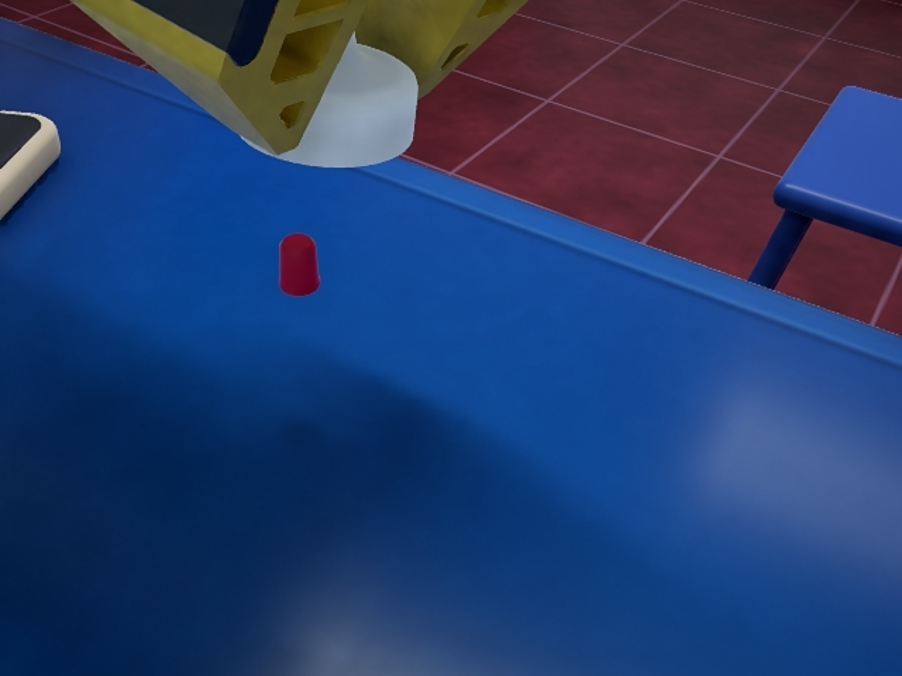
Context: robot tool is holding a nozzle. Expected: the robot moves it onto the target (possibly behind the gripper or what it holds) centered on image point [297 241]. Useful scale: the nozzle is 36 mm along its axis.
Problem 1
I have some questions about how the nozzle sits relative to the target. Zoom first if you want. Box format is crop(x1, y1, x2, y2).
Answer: crop(150, 50, 460, 360)
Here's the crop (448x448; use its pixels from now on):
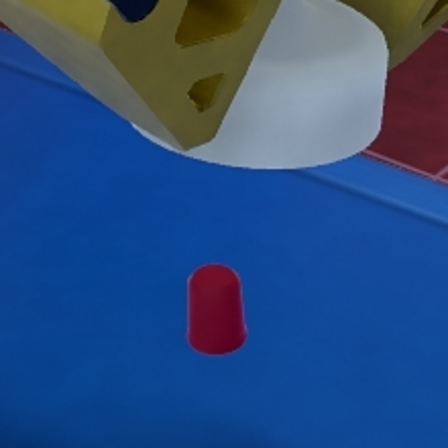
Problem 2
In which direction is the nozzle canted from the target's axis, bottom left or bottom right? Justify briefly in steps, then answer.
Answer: Bottom at (253, 112)
10 mm back along its center line: (257, 35)
If it were straight, that would be at (251, 37)
The difference has a component of 6.7 px right
At about 8.31 px/mm, that's 6.7 / 8.31 = 0.8 mm
Its rear end leans asin(0.8 / 10) = 5° that way, so its bottom points left
Final answer: left
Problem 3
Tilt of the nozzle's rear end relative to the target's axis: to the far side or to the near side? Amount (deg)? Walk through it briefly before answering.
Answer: If it were straight, the nozzle would be seen about 62° from end-on
It's seen about 66° from end-on
Its rear end leans 66 - 62 = 4° to the far side, so its bottom points to the near side
Final answer: 4 deg to the far side
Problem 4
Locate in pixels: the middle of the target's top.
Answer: (213, 275)
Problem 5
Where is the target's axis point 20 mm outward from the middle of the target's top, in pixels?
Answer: (205, 146)
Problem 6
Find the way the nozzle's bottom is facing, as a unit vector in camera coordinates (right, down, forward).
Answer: [-0.13, 0.81, 0.58]
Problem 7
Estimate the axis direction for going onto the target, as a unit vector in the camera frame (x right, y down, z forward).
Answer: [-0.06, 0.76, 0.64]
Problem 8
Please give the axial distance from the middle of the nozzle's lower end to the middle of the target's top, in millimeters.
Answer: 25.1
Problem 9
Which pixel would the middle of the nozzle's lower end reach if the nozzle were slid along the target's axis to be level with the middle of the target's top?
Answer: (259, 277)
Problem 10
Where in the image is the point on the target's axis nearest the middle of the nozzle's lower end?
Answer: (203, 109)
